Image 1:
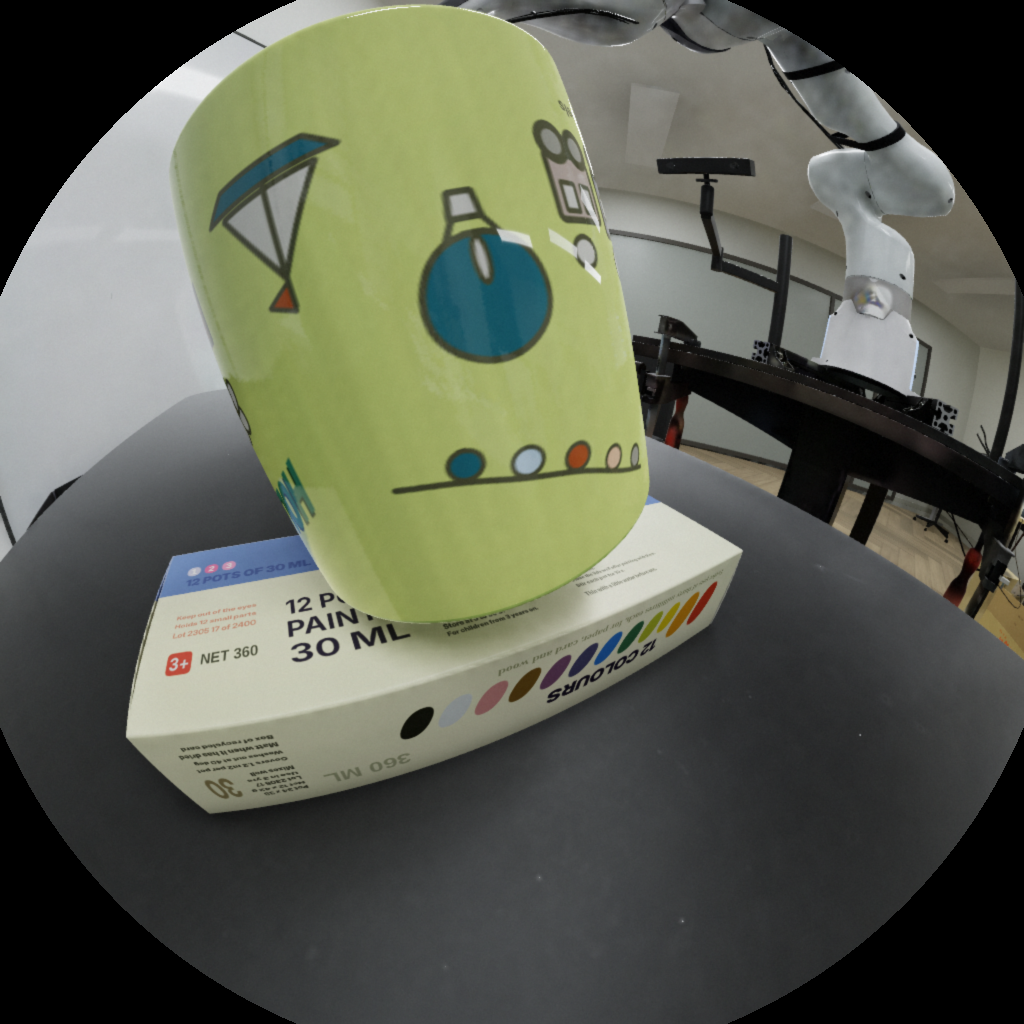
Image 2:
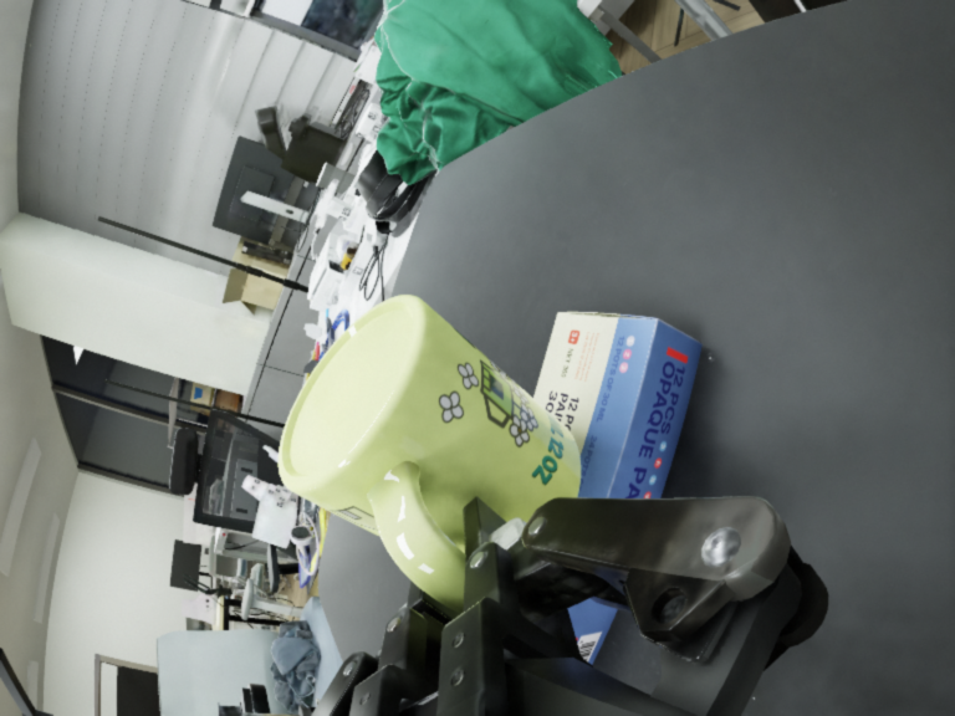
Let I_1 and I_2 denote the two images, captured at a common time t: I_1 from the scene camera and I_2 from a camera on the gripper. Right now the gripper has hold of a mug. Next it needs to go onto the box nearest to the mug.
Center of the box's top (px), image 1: (481, 561)
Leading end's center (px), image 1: (477, 495)
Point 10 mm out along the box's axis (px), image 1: (483, 533)
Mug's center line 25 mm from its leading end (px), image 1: (447, 404)
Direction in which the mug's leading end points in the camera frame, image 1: [0.24, 0.82, 0.52]
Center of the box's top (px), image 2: (544, 509)
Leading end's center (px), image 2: (502, 491)
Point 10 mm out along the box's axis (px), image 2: (529, 508)
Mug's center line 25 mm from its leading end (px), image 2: (468, 470)
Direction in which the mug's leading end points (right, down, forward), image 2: [0.64, 0.56, 0.52]
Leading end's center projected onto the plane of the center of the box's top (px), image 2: (541, 496)
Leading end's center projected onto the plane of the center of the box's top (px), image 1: (472, 574)

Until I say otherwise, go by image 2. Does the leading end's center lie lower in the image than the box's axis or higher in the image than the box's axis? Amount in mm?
6.5 mm higher

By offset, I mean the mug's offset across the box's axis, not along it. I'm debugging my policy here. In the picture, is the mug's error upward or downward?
Upward

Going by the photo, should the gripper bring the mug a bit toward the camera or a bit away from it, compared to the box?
A bit toward the camera, 3.1 mm.

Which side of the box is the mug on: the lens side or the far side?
the far side

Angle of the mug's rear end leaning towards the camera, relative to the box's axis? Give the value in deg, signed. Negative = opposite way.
+11

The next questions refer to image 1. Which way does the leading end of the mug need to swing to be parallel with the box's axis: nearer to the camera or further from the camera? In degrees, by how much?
6° nearer

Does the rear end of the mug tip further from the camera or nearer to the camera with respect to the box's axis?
Nearer
